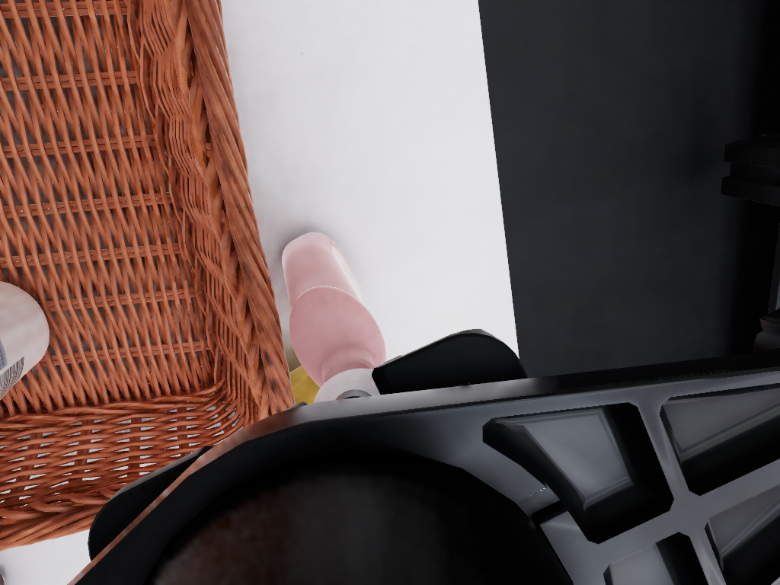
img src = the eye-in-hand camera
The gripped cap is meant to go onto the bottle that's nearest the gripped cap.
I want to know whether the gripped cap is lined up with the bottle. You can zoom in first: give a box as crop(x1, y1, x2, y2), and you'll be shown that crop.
crop(300, 320, 450, 470)
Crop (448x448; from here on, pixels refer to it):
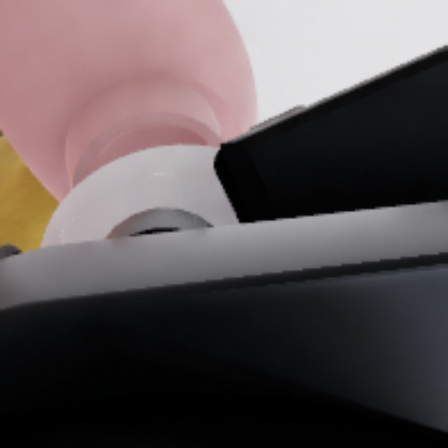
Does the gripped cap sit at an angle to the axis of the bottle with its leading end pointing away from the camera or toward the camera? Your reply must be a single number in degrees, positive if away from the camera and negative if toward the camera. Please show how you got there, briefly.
Leading end at (172, 250)
10 mm back along its center line: (183, 313)
If it were straight, that would be at (188, 306)
The difference has a component of 5.8 px away from the camera
At about 8.09 px/mm, that's 5.8 / 8.09 = 0.7 mm
Its tail end leans asin(0.7 / 10) = 4° that way, so its leading end points toward the camera
So: -4
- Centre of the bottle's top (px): (153, 183)
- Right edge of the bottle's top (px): (232, 160)
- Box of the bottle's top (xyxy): [72, 111, 232, 253]
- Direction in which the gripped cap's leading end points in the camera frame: [-0.17, -0.43, 0.88]
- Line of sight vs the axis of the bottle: 32°
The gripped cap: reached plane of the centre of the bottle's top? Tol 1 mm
No
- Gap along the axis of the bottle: 14.6 mm
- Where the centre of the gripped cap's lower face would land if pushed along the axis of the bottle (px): (153, 179)
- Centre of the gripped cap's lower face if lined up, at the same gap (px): (173, 254)
